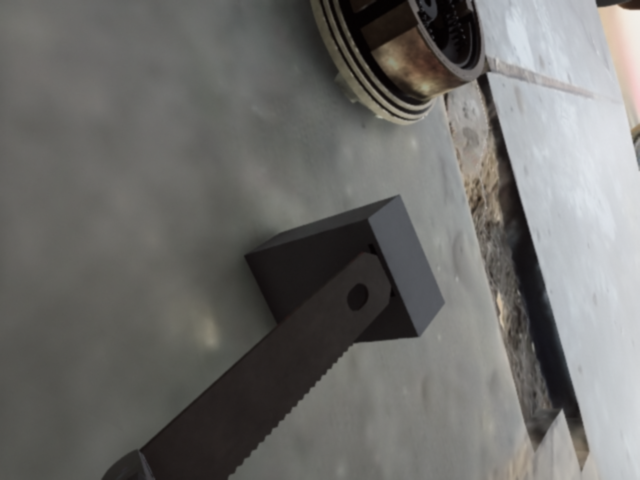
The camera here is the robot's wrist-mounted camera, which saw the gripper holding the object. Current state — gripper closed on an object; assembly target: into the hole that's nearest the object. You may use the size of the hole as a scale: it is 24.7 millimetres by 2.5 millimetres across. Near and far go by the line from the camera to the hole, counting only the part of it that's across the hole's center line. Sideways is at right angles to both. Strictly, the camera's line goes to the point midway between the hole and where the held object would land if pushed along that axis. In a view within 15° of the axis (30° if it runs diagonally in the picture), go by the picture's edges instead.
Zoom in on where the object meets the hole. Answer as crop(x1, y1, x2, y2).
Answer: crop(220, 160, 500, 440)
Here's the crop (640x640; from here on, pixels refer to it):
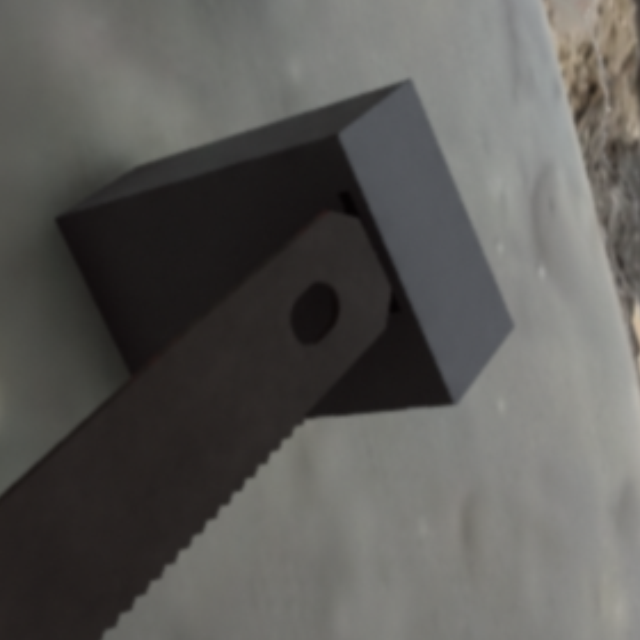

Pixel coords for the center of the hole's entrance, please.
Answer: (369,252)

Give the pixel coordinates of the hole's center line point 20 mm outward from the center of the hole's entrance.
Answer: (316,304)

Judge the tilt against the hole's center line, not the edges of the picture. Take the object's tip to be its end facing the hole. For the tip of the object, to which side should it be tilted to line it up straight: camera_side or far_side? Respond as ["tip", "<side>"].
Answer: ["tip", "far_side"]

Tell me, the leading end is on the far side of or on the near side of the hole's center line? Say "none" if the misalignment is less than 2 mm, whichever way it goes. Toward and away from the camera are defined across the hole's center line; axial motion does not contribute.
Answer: near side

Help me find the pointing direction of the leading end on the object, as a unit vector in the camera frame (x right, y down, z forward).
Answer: [0.63, -0.51, 0.58]

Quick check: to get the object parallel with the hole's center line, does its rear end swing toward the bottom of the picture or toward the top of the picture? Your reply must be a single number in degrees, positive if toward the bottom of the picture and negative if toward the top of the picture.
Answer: -0.6

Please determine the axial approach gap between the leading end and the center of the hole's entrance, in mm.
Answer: 14 mm

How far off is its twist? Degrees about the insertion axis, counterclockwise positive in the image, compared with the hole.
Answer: -3.8

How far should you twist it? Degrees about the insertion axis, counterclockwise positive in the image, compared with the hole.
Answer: +3.8

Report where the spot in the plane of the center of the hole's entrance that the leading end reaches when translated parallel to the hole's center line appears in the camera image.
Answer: (407,219)

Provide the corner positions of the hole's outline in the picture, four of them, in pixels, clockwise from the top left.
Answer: (337,193), (348,190), (401,311), (390,313)

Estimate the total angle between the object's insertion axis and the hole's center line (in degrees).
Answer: 12.5 deg
